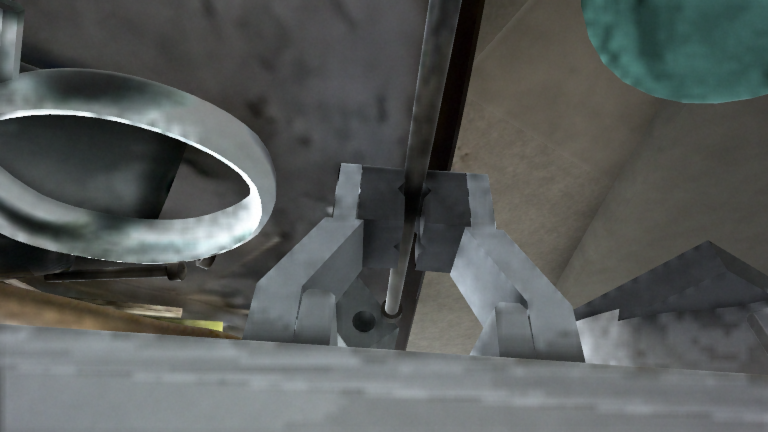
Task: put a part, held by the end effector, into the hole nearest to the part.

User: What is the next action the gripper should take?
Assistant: Tilt the part's tail end 7.1° away from the camera, pivoting on its leading end. Move the part 9.5 mm left and 3.2 mm toward the camera. Then guide it straight in.
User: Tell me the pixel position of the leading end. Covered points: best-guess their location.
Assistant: [391, 312]
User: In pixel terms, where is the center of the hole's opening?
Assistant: [364, 321]
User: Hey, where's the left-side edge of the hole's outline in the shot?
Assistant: [352, 319]
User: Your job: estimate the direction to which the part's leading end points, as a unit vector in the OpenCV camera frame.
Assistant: [-0.05, 0.54, 0.84]
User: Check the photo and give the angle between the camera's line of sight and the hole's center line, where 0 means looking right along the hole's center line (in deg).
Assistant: 26.8
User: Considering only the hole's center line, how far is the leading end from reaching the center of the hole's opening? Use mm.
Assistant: 3.4 mm
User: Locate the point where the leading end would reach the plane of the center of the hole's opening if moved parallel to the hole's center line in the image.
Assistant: [390, 317]
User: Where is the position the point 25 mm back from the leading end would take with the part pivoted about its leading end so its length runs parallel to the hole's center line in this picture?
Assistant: [397, 276]
